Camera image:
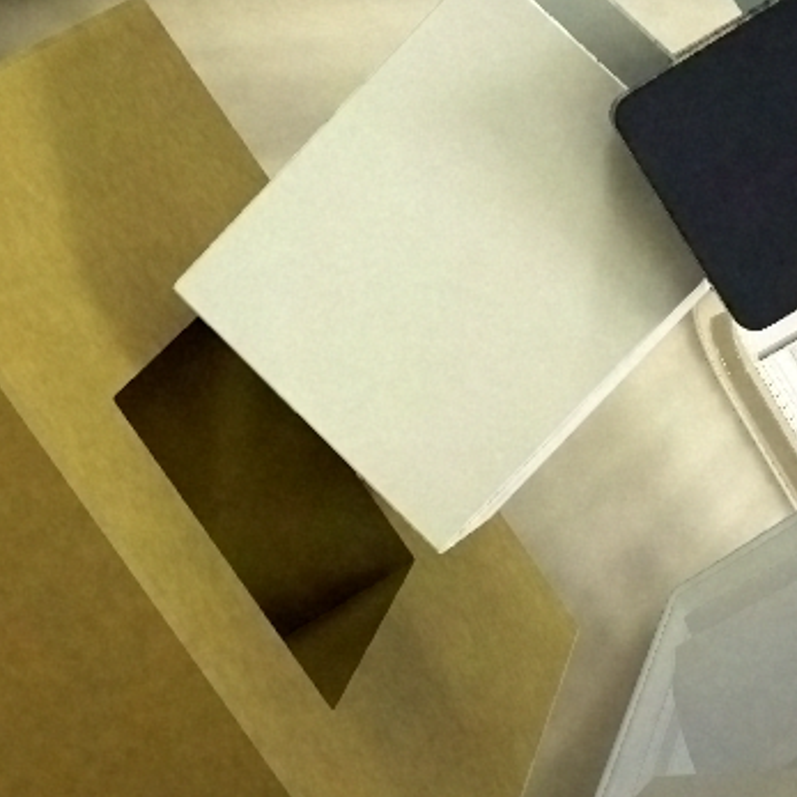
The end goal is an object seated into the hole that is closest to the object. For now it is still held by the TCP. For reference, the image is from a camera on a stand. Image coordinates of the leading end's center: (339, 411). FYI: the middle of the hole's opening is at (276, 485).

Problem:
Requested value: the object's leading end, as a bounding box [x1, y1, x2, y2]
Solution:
[169, 287, 488, 555]
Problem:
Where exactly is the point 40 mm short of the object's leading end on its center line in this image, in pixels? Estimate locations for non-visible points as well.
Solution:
(646, 87)
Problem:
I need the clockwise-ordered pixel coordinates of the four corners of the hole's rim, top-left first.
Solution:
(111, 398), (226, 288), (415, 559), (333, 711)
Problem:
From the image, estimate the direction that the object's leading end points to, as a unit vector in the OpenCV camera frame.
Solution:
[-0.68, 0.73, 0.07]
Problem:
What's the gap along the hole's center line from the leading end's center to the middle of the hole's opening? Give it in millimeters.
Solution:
10 mm
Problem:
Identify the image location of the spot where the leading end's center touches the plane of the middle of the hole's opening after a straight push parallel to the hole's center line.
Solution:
(255, 462)
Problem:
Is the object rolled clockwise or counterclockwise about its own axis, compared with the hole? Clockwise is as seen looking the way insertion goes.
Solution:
Clockwise
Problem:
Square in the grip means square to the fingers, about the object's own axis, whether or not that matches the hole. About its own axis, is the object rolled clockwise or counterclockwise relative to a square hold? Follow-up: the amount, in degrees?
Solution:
Clockwise, 10°
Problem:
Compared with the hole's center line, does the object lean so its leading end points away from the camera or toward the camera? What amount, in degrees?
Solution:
Toward, 13°
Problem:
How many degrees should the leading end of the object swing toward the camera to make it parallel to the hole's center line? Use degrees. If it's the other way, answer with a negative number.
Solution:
-13
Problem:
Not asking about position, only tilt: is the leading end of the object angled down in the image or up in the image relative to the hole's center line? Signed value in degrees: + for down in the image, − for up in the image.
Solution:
15
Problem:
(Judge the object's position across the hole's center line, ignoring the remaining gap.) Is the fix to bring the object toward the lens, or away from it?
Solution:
Away from the lens, 1 mm.
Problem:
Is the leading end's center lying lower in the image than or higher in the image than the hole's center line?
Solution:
Higher
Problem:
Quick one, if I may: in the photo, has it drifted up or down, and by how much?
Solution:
Up, 3 mm
